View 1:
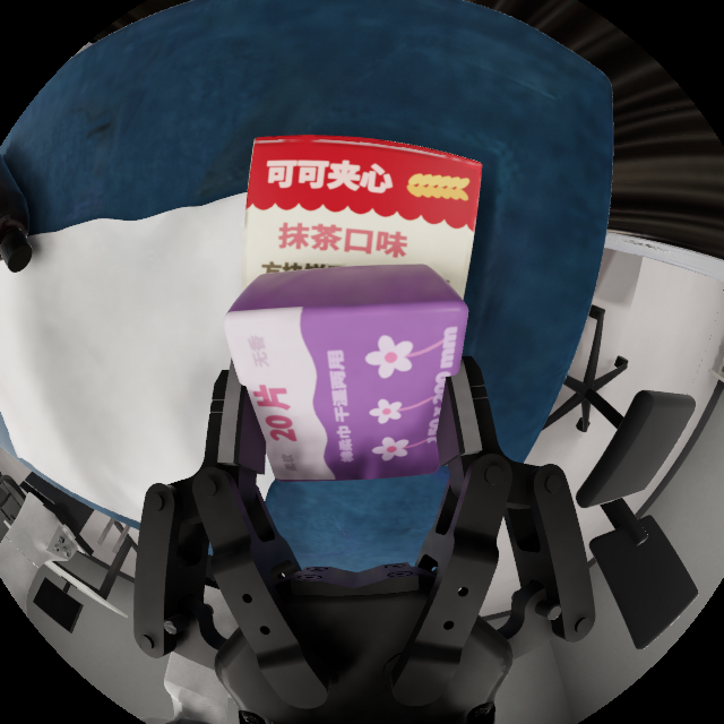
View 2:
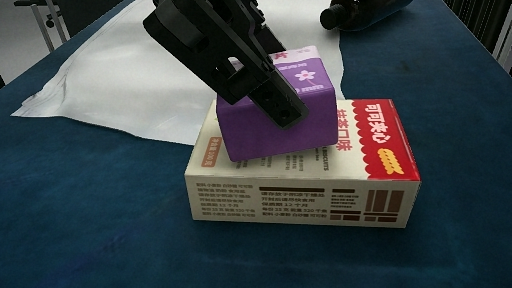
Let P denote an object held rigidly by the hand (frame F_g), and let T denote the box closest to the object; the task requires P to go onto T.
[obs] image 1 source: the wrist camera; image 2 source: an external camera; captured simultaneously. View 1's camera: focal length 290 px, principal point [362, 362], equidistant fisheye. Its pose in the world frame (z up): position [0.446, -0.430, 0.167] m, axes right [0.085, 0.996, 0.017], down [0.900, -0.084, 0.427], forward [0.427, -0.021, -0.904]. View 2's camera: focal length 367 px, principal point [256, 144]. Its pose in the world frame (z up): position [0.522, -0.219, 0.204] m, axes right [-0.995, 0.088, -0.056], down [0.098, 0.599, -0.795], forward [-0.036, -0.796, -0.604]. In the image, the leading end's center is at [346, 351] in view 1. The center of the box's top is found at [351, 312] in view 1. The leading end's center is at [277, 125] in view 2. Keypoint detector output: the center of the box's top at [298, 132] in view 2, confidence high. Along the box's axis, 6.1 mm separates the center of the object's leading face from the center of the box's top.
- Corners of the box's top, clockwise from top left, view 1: [251, 136], [487, 163], [425, 450], [251, 435]
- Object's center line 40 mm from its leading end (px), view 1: [345, 414]
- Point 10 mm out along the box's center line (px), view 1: [350, 319]
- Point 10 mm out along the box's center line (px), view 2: [298, 121]
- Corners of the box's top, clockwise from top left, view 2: [212, 97], [392, 98], [423, 183], [181, 175]
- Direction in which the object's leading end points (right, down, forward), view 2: [0.19, 0.77, 0.61]
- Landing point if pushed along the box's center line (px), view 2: [277, 132]
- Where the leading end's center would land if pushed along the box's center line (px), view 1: [346, 345]
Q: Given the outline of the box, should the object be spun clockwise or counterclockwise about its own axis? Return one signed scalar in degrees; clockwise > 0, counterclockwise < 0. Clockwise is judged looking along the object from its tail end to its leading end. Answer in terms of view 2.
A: +9
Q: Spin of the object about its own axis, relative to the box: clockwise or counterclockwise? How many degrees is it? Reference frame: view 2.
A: Counterclockwise, 9°
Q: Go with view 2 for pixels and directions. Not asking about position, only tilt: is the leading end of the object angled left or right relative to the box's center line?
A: Right
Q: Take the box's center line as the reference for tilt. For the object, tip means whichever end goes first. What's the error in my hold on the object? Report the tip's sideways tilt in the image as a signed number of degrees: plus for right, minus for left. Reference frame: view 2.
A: 7°
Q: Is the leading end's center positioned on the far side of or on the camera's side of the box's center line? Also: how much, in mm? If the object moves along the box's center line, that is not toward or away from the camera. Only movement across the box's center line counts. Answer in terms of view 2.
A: Far side, 1.0 mm
